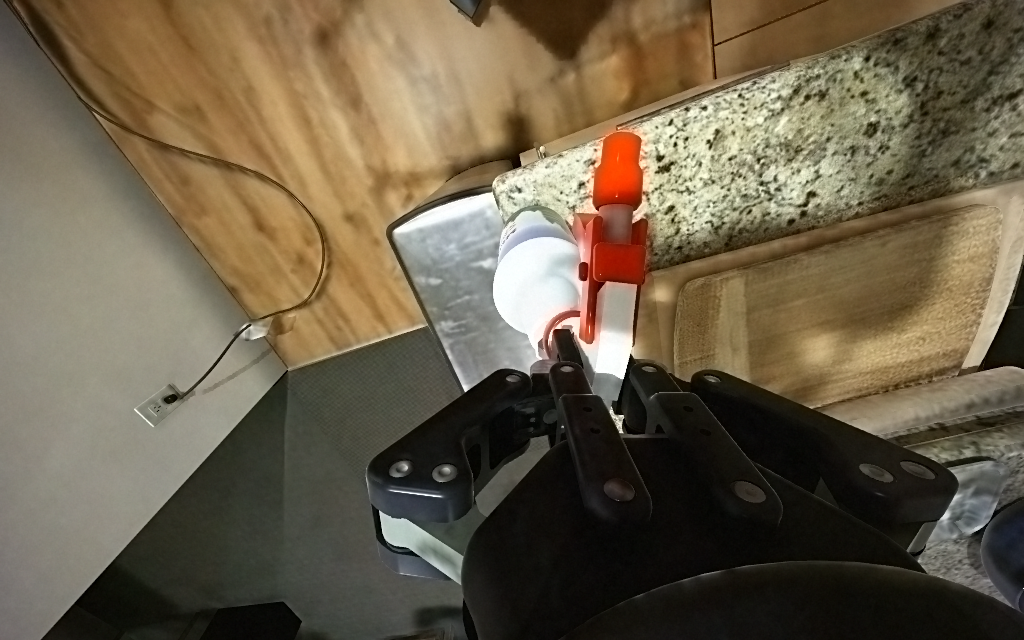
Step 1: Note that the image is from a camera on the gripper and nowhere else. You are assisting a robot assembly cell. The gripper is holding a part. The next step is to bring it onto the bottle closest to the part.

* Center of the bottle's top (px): (556, 347)
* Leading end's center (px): (572, 339)
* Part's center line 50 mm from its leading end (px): (590, 353)
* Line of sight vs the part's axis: 11°
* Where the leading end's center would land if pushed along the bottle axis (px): (569, 328)

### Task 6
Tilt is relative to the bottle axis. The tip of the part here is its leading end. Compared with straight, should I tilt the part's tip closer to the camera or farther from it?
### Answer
Closer to the camera.

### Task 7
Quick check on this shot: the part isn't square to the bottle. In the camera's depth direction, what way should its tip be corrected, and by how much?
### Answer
Toward the camera, 23°

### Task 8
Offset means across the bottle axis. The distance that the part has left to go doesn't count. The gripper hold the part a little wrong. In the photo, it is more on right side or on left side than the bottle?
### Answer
Right side

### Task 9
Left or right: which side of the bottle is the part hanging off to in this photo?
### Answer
right

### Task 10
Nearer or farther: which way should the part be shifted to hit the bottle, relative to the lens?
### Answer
Farther

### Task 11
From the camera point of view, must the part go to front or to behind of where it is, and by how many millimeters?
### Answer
To behind, 10.7 mm

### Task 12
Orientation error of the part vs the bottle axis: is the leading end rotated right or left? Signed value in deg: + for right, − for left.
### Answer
-6

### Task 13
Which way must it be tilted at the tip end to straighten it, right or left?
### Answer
right
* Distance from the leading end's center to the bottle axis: 1.44 cm
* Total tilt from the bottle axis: 24°
